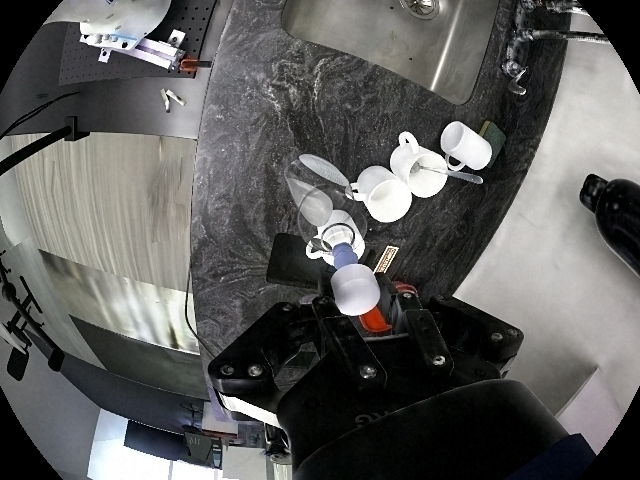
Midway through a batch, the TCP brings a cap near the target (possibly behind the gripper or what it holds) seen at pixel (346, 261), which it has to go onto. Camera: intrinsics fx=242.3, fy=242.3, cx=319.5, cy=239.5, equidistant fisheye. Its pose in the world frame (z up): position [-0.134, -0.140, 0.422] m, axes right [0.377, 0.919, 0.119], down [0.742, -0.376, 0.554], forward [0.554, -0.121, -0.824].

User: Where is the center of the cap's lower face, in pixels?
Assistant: x=352, y=282
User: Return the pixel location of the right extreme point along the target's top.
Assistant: x=358, y=257
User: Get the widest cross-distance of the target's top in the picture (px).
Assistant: 26 px
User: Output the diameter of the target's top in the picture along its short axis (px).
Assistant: 19 px
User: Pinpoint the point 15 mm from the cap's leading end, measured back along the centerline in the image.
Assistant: x=356, y=296
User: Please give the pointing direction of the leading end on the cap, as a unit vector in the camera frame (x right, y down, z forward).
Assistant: [-0.08, -0.46, 0.89]
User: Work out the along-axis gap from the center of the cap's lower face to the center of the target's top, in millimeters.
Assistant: 28.0 mm
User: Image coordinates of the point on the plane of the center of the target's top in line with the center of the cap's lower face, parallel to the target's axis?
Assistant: x=344, y=258
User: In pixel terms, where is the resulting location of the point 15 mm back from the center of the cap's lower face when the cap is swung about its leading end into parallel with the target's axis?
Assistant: x=357, y=298
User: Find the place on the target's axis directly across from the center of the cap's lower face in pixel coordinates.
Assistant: x=353, y=286
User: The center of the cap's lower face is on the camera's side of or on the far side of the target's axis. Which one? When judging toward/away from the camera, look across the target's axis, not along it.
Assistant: Camera's side
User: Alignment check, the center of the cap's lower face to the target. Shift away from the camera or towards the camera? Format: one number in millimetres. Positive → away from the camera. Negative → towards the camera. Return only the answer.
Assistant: 4.0
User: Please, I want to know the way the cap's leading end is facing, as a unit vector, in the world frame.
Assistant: [0.12, -0.01, -0.99]
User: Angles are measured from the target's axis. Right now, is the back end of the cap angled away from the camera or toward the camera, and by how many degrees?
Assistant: Toward the camera, 7 degrees
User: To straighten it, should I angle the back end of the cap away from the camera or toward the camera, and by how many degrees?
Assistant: Away from the camera, 7 degrees
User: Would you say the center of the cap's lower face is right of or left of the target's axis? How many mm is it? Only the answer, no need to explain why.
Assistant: Left, 0.2 mm
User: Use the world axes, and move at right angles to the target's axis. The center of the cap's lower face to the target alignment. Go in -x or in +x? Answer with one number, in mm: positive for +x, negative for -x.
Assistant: 4.0
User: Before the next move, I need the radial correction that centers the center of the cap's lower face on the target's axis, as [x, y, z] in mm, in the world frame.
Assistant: [4.0, -0.1, 0.0]
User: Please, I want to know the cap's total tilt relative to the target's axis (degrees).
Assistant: 7°
